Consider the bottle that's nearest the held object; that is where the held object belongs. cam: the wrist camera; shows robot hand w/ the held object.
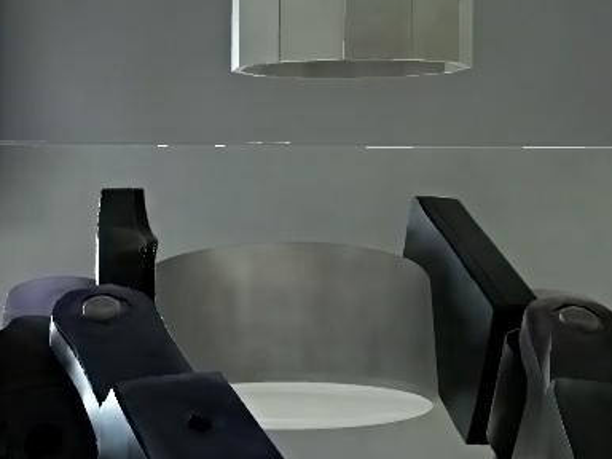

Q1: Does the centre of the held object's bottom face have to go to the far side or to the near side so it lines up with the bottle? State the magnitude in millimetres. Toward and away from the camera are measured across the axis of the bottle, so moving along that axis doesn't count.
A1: Hard to tell from this view: probably between 9 mm to the far side and 23 mm to the far side. A closer look or another angle would help.
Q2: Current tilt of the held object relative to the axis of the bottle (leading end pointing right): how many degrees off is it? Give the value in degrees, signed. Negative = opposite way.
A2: -3
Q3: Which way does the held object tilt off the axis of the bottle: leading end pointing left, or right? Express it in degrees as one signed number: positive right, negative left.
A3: -3
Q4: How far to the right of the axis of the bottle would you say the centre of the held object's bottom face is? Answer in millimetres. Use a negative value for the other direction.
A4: -10
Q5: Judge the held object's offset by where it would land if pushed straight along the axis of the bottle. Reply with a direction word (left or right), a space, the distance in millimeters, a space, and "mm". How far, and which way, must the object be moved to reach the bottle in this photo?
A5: right 10 mm
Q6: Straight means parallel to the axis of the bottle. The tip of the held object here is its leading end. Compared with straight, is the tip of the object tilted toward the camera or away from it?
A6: The tip is tilted 23° away from the camera.
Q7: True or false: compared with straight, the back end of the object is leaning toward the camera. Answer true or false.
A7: true
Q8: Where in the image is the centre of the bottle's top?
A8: (348, 70)
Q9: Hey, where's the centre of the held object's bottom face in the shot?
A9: (278, 285)
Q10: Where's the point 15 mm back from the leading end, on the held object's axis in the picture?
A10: (282, 384)
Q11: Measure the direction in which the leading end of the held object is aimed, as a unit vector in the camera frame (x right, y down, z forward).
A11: [0.03, -0.93, 0.37]
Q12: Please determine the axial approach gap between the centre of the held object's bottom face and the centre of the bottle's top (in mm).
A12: 34 mm
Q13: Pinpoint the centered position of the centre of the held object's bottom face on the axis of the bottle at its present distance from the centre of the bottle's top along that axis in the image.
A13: (346, 276)
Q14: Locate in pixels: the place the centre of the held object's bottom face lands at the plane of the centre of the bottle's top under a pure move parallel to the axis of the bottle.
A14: (280, 63)
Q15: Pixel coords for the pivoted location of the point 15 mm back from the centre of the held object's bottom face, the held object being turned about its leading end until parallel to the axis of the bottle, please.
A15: (277, 383)
